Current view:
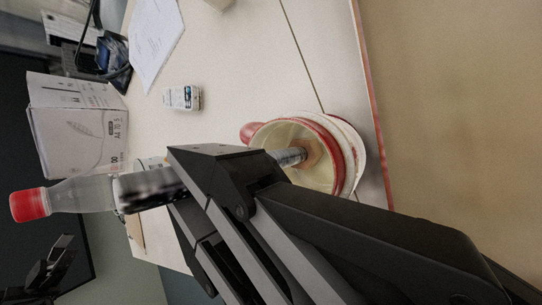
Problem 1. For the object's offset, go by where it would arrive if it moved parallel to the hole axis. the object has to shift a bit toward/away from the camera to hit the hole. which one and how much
away, 2.2 mm
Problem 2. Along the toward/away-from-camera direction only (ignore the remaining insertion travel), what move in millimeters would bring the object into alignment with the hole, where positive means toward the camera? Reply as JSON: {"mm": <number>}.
{"mm": -2.2}
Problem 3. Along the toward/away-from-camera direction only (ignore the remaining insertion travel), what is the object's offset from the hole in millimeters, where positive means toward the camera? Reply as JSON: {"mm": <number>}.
{"mm": 2.2}
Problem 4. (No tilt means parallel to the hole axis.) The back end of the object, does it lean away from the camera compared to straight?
Yes
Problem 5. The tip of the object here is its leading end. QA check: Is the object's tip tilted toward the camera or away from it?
The tip is tilted 2° toward the camera.
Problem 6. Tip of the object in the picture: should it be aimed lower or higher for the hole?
higher
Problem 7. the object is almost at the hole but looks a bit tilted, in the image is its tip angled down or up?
its tip is angled down.
